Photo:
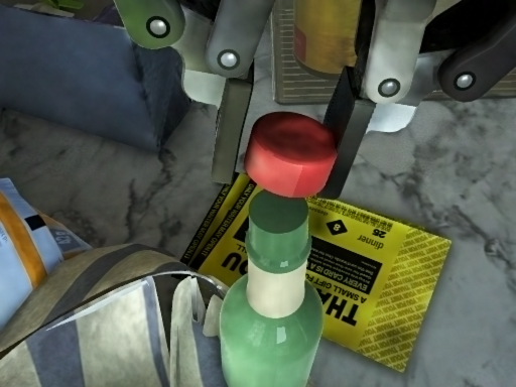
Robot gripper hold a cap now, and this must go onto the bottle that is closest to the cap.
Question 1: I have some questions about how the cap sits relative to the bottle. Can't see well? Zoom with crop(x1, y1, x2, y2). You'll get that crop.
crop(230, 100, 390, 260)
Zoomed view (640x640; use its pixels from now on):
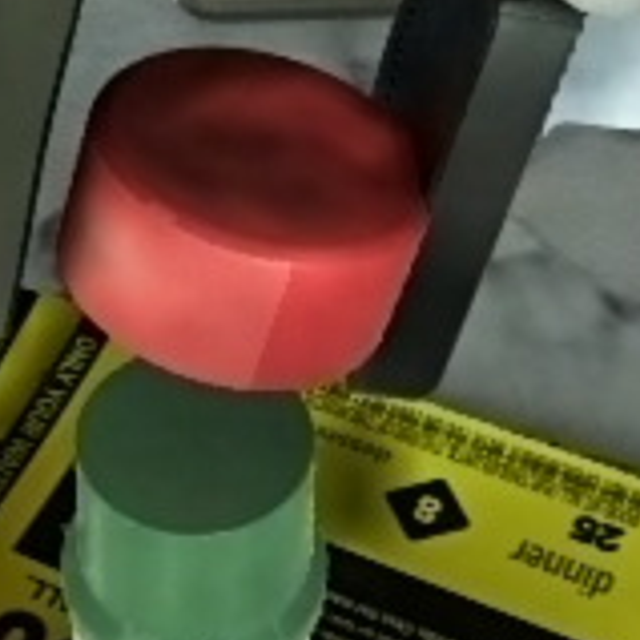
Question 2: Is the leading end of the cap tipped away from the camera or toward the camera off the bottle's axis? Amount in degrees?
Toward, 8°
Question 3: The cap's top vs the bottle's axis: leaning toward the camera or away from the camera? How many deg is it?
Away, 8°
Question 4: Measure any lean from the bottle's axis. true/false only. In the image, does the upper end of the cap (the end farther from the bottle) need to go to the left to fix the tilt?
true
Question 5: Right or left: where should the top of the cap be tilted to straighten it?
left
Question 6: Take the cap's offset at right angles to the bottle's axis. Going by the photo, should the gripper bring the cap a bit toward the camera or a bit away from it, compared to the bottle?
A bit away from the camera, 2.9 mm.
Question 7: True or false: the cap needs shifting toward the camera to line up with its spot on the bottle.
False
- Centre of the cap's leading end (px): (222, 275)
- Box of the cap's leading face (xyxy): [56, 170, 386, 392]
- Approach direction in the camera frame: [0.04, 0.63, 0.77]
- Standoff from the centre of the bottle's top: 24.0 mm
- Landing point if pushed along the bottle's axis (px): (222, 462)
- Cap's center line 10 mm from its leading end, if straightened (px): (222, 185)
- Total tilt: 16°
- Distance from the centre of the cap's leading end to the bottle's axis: 3.7 mm
